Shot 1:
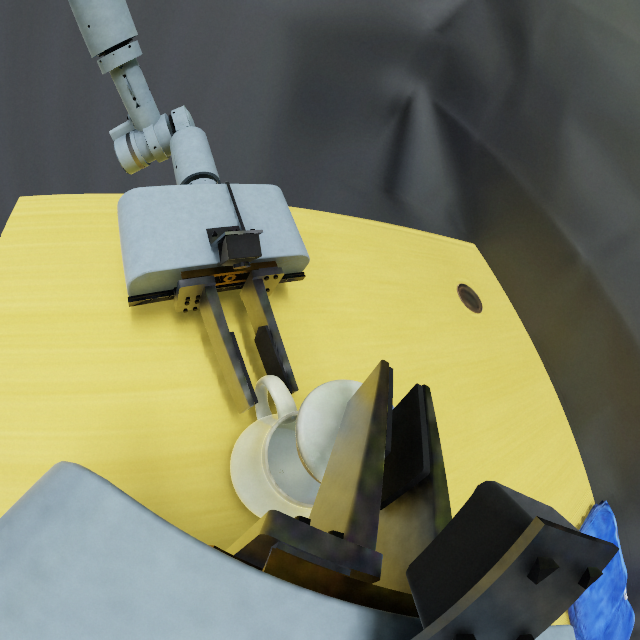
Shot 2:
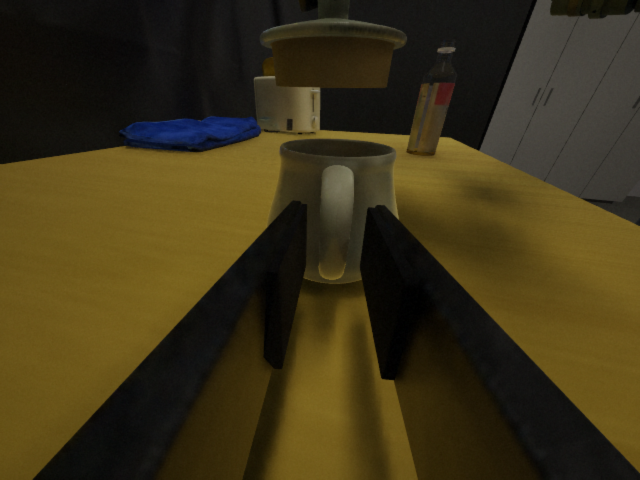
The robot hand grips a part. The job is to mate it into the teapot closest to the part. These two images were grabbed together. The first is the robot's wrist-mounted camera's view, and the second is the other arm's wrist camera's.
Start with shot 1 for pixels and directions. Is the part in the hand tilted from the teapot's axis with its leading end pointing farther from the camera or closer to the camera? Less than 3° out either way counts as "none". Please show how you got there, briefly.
If it were straight, the part would be seen about 30° from end-on
It's seen about 31° from end-on
Its tail end leans 31 - 30 = 1° farther from the camera, so its leading end points closer to the camera
Final answer: none

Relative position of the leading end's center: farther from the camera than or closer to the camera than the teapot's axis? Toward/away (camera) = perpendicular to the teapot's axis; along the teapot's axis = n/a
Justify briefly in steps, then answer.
Shot 1: leading end at (341, 444), teapot at (315, 457)
Shot 2: leading end at (331, 86), teapot at (337, 146)
Let g be the gap along the axis, d the offset away from shot 1's camera, and s the offset downward in shot 1
s ≈ -0.1 mm
In shot 1 it looks 15.9 mm out along the axis: 0.43 g + 0.9 d = 15.9
In shot 2 it looks 26.2 mm out along the axis: 0.99 g + 0.14 s = 26.2
Solving: g = 26.5 mm, d = 5.0 mm
Final answer: Farther

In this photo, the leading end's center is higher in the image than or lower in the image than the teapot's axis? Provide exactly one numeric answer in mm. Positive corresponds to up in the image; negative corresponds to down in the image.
0.1

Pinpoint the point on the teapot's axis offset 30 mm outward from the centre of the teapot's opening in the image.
(337, 446)

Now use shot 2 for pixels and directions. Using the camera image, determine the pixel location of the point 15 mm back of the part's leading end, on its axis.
(332, 45)

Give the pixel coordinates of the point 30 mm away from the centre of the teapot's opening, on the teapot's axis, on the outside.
(342, 78)

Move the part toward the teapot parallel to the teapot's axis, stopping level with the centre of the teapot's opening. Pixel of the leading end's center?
(328, 145)

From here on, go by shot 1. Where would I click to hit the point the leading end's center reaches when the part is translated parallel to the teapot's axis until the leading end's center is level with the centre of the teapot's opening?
(321, 453)

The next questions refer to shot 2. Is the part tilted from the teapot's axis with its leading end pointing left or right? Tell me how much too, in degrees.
1° right

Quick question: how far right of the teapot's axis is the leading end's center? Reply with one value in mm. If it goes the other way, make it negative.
-5.1
